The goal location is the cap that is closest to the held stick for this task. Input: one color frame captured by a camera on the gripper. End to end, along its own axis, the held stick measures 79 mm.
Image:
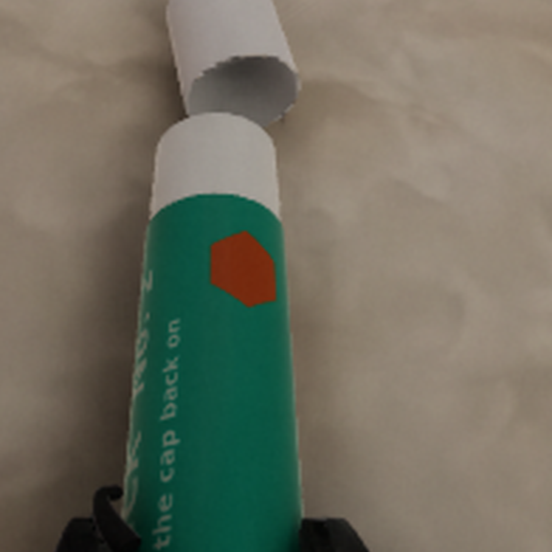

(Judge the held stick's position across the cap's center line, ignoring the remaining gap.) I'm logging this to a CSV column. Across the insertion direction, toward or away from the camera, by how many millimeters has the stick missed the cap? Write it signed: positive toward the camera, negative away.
3.6
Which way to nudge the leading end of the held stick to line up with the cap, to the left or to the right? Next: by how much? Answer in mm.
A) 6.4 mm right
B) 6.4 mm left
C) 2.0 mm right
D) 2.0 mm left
A
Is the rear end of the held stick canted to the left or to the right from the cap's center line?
Left
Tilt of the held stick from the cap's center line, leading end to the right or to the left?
Right
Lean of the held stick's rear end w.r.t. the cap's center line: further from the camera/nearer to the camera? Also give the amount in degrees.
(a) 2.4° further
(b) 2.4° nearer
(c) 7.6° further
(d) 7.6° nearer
d
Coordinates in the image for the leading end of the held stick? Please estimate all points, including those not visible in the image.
(215, 154)
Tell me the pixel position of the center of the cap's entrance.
(243, 96)
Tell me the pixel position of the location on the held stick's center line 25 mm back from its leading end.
(214, 294)
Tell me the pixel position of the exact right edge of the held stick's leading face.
(274, 146)
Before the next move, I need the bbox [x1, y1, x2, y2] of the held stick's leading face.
[156, 111, 274, 192]
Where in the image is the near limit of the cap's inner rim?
(234, 58)
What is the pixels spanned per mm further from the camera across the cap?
4.0
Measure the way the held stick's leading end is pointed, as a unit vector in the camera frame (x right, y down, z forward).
[-0.02, -0.69, 0.72]
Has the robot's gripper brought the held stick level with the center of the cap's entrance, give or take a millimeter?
No
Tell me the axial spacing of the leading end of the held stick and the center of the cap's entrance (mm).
12.8 mm
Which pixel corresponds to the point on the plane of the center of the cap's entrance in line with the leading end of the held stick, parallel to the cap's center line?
(201, 92)
